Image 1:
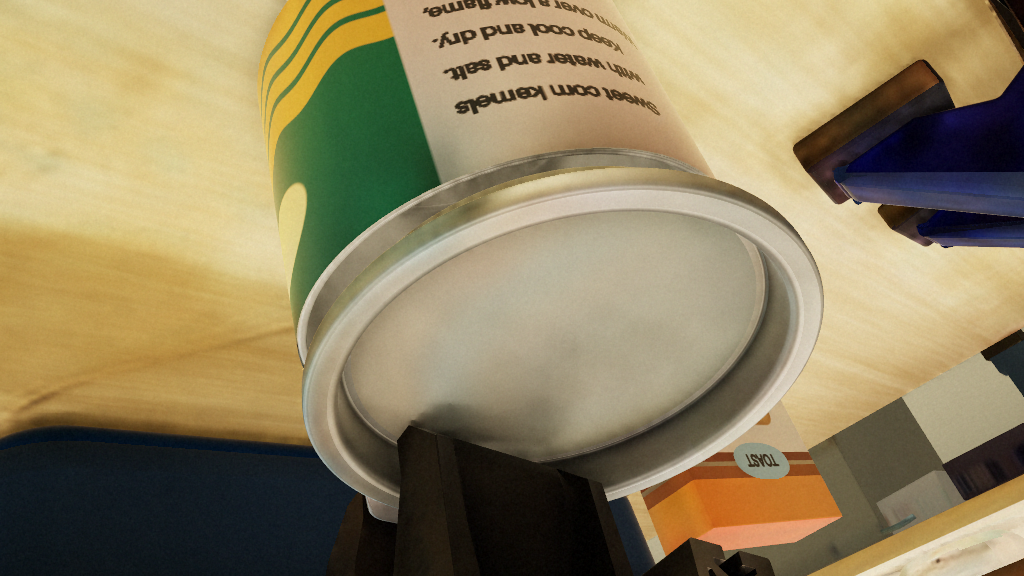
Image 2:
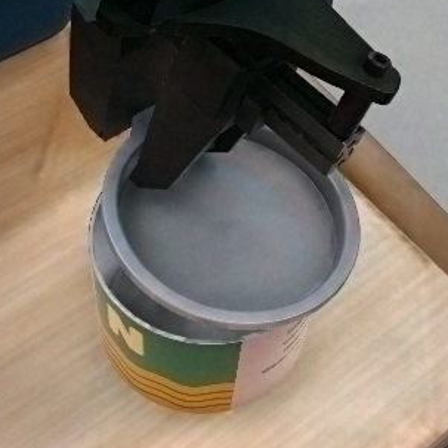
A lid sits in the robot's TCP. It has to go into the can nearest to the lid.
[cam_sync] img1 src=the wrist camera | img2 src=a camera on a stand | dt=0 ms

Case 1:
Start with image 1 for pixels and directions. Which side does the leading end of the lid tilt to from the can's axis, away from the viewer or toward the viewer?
away

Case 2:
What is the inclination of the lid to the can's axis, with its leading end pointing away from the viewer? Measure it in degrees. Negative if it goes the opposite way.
9

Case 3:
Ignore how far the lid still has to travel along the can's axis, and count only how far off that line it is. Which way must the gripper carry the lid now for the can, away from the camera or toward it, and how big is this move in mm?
Away from the camera, 4.1 mm.

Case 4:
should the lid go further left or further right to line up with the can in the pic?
further left

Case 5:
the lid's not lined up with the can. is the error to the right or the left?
to the right

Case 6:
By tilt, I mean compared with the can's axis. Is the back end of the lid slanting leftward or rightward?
It slants leftward.

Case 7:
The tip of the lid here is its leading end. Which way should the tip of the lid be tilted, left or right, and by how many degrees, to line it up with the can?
Left, 3 degrees
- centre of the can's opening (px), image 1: (524, 311)
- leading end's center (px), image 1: (555, 337)
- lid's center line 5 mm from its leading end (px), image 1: (564, 367)
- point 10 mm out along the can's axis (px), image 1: (545, 370)
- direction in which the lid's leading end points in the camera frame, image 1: [-0.20, -0.72, 0.67]
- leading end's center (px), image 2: (227, 226)
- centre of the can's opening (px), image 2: (210, 232)
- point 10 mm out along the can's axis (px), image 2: (212, 212)
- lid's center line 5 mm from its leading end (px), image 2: (231, 215)
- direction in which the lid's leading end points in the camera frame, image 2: [-0.26, 0.60, 0.76]
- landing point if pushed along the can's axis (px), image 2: (225, 241)
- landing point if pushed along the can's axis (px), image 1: (538, 290)
